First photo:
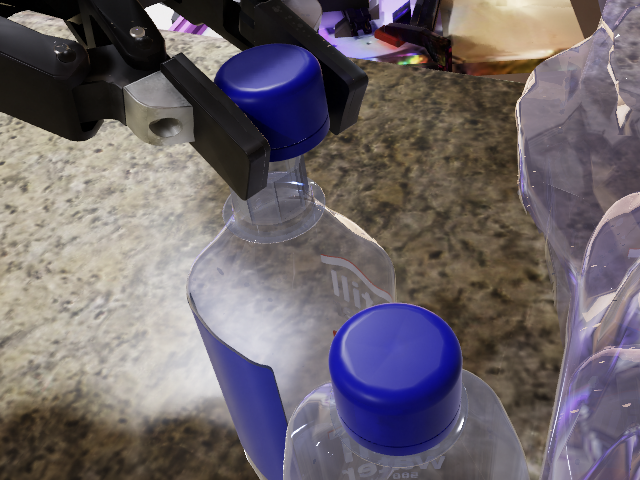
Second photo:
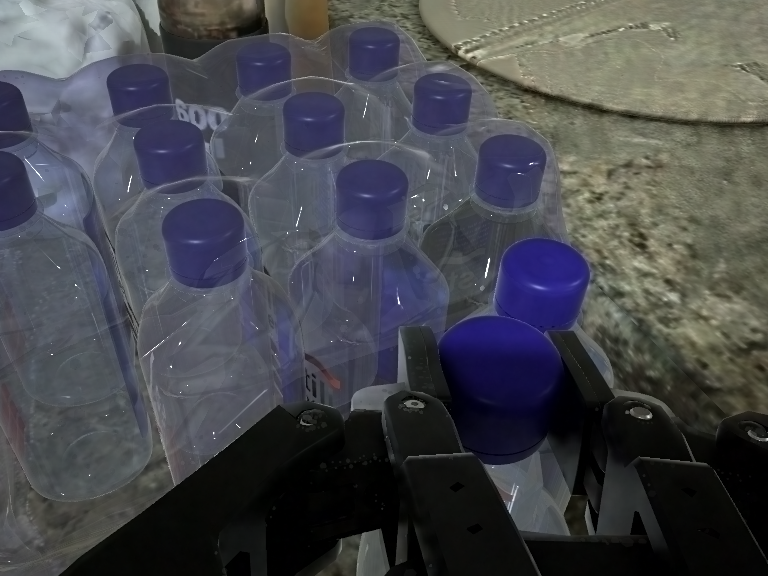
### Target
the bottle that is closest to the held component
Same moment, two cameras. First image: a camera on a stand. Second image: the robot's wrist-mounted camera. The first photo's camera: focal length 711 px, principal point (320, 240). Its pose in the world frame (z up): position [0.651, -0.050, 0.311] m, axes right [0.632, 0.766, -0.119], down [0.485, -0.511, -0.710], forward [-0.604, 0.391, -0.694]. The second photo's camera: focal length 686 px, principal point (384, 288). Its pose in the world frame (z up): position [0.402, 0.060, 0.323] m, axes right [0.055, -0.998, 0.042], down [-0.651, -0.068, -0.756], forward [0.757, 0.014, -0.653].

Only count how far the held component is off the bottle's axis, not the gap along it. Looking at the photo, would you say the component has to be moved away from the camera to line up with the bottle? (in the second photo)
No
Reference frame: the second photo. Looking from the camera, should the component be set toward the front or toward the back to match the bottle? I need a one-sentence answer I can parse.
It should be set toward the front.
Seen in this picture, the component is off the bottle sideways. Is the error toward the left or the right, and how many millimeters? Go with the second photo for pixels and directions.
Toward the left, 4.8 mm
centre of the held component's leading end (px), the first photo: (278, 130)
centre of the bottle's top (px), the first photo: (263, 158)
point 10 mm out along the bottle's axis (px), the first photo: (257, 131)
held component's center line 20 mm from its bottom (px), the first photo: (264, 68)
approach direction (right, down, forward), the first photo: [0.12, 0.71, 0.69]
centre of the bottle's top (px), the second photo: (495, 464)
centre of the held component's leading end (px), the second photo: (486, 412)
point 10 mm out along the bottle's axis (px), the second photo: (502, 439)
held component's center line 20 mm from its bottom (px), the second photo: (501, 356)
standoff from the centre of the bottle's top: 1.14 cm
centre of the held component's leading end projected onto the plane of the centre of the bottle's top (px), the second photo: (480, 442)
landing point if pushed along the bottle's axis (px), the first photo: (285, 162)
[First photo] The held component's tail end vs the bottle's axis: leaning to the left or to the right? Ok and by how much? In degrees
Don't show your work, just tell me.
left, 1.5°
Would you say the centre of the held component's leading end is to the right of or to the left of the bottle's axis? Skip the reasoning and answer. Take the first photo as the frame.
right
